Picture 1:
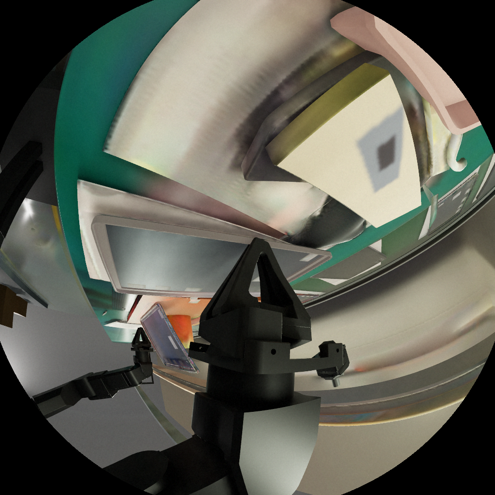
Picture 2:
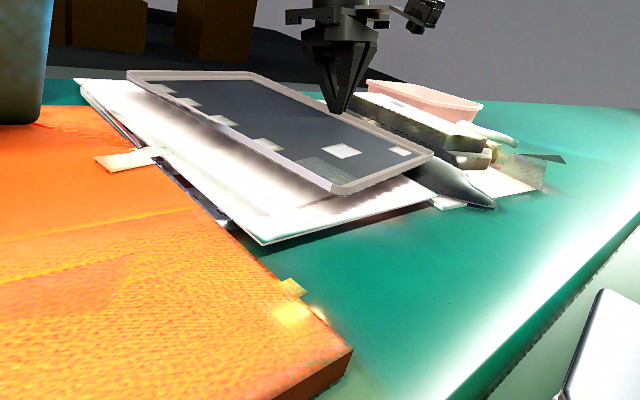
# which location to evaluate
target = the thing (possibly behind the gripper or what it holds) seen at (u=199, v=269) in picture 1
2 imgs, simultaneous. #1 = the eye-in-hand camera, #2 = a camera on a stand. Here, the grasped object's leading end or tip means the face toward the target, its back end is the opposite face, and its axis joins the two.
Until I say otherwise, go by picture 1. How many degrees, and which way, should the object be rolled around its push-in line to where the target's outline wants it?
9° clockwise.

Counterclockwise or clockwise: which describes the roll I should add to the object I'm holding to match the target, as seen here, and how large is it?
Clockwise, 9°.

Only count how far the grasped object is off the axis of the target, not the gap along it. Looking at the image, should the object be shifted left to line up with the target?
Yes

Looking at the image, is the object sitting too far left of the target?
No

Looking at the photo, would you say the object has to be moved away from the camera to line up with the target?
Yes

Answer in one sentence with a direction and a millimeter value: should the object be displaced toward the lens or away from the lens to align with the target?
It should be displaced 21 mm away from the lens.

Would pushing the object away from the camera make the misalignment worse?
No
